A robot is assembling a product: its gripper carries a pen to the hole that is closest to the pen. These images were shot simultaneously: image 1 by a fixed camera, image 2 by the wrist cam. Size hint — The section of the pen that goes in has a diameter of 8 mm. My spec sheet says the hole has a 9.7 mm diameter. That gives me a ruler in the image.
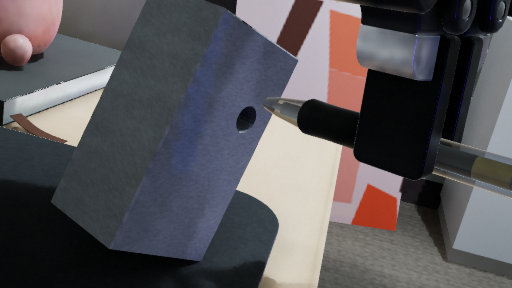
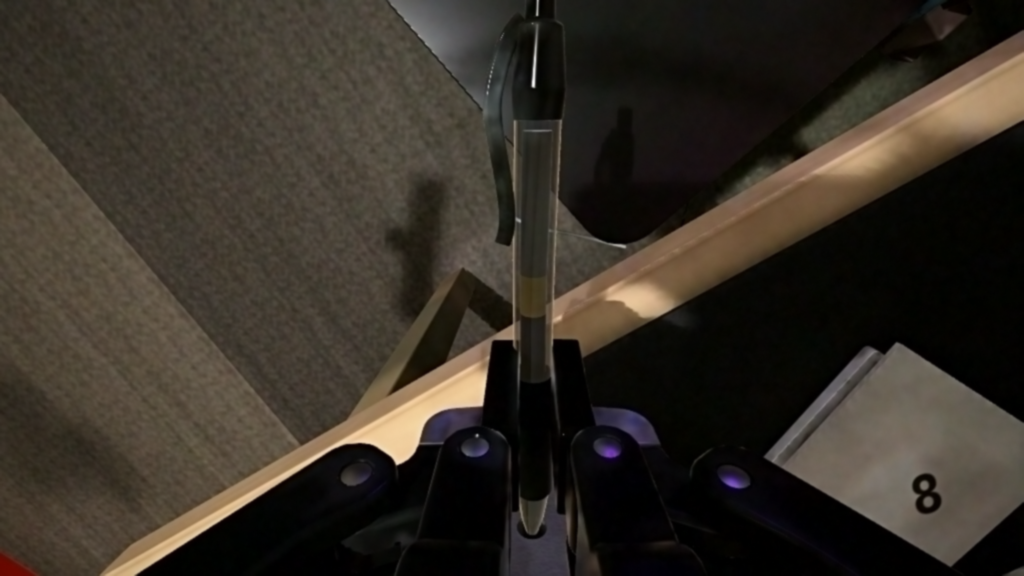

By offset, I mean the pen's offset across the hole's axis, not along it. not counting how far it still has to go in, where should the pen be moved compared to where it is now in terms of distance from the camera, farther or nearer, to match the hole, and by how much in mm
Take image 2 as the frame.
farther, 8 mm
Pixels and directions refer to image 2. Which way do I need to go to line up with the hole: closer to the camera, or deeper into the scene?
Deeper into the scene.
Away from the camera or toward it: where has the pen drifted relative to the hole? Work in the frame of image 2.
Toward it
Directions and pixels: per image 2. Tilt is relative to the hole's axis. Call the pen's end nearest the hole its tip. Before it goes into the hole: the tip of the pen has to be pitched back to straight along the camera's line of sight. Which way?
Toward the lens
